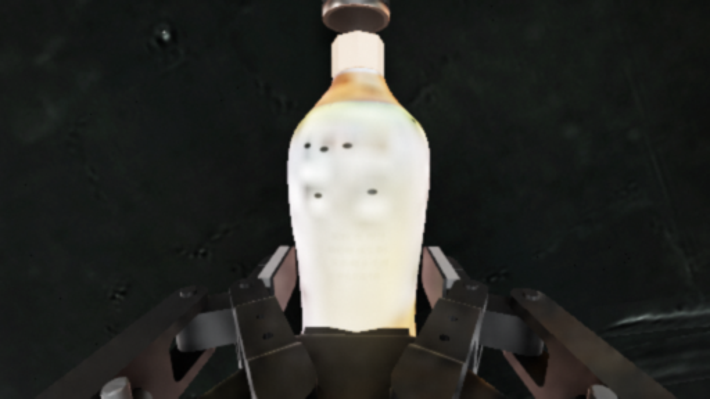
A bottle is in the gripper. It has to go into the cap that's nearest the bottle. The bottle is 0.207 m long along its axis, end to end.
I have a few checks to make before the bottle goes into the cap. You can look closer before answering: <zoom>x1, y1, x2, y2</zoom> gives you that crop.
<zoom>260, 0, 510, 250</zoom>
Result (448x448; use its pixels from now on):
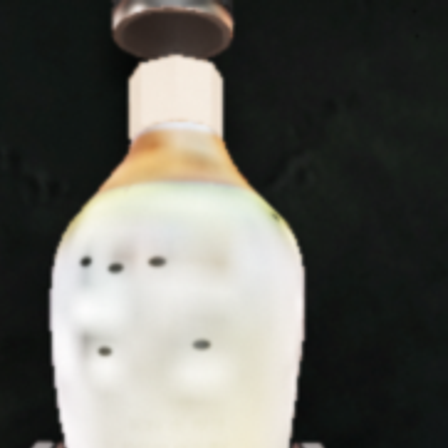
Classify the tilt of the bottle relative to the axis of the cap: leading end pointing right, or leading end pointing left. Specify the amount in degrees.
1 degree left
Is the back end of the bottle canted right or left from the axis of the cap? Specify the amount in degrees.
1 degree right
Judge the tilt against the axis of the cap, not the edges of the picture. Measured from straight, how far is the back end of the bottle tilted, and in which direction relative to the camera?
5°, toward the camera
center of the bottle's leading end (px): (176, 79)
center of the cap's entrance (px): (172, 37)
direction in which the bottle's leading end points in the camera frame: [0.00, -1.00, -0.06]
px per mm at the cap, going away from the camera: 1.8
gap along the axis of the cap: 8.4 mm
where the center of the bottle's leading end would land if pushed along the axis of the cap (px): (176, 45)
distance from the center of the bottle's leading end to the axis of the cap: 5.0 mm
